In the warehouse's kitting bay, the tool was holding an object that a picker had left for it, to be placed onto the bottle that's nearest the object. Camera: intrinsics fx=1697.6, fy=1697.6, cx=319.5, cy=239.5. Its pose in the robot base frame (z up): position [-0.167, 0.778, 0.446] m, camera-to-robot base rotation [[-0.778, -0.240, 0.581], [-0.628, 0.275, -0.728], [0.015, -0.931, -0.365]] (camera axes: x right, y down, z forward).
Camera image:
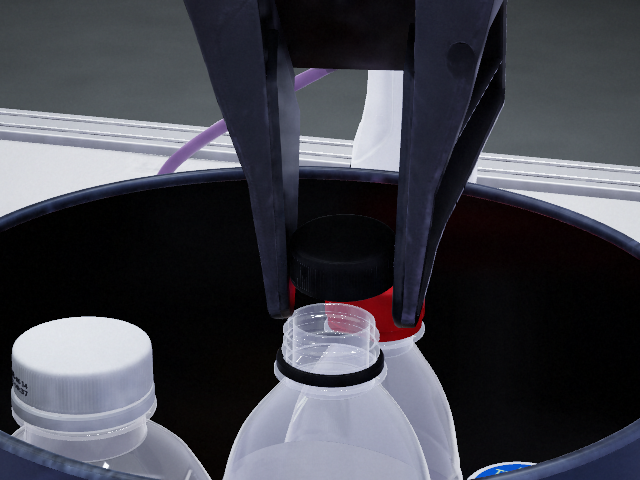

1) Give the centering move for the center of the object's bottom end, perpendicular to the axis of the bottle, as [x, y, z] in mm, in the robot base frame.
[4.5, -0.4, 0.0]
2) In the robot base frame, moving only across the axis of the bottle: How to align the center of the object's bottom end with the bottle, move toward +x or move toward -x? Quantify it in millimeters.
+x, 4.5 mm
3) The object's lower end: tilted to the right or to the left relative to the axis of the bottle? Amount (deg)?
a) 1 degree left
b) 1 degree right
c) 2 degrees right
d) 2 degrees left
c
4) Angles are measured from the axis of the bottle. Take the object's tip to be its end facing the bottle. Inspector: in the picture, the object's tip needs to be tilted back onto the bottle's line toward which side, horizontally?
Left
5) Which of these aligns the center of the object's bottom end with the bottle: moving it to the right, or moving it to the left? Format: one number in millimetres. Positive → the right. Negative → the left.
-3.3
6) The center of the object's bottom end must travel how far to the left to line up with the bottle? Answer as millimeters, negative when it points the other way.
3.3
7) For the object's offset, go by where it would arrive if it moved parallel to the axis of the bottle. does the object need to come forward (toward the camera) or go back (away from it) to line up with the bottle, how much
back, 3.1 mm
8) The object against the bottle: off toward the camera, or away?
toward the camera
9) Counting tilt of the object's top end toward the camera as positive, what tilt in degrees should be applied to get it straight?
-8°
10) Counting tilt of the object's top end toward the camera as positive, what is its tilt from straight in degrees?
8°
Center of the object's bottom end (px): (344, 274)
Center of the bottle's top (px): (331, 319)
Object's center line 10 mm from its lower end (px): (343, 242)
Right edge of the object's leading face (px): (398, 273)
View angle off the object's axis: 60 degrees
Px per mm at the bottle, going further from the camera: 1.4
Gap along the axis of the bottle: 15.2 mm
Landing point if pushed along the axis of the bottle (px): (343, 324)
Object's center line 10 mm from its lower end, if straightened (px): (344, 240)
